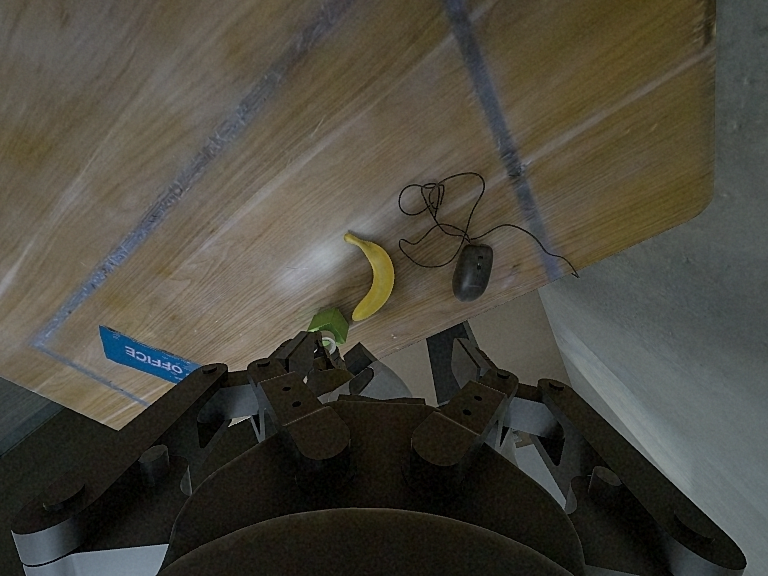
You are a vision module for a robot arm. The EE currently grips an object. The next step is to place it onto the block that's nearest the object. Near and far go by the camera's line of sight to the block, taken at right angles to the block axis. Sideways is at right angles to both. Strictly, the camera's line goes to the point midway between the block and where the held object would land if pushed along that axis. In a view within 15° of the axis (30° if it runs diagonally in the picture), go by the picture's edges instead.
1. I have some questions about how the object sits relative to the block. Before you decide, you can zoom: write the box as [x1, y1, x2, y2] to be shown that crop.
[280, 280, 380, 380]
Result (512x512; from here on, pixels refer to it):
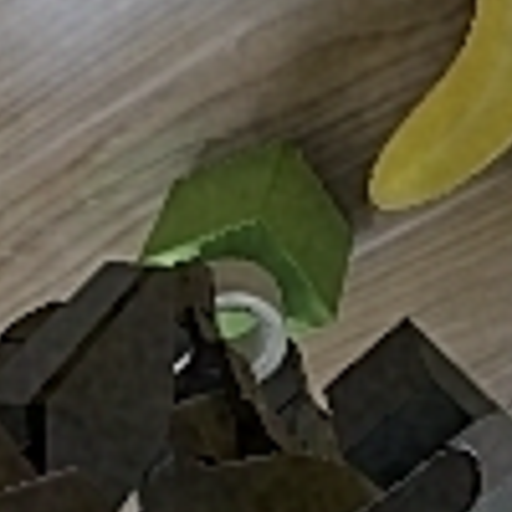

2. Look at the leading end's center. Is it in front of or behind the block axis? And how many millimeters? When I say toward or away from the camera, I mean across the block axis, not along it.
Unclear from this view: probably between 10.0 mm in front and 1.0 mm behind. A closer look or another angle would help.

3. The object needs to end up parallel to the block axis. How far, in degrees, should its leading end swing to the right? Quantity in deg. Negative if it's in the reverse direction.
13

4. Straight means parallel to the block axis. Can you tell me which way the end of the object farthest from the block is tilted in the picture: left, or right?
Right

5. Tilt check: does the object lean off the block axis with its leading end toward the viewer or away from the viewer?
away

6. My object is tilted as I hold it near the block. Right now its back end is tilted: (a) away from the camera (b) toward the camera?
b

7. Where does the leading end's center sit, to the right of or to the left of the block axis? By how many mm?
left, 2.5 mm
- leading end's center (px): [225, 306]
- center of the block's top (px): [236, 295]
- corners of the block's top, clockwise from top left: [132, 265], [259, 219], [337, 324], [214, 365]
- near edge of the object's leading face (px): [238, 258]
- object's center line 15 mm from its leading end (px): [227, 330]
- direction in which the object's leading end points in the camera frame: [-0.27, -0.36, 0.89]
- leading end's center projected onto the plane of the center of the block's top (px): [233, 283]
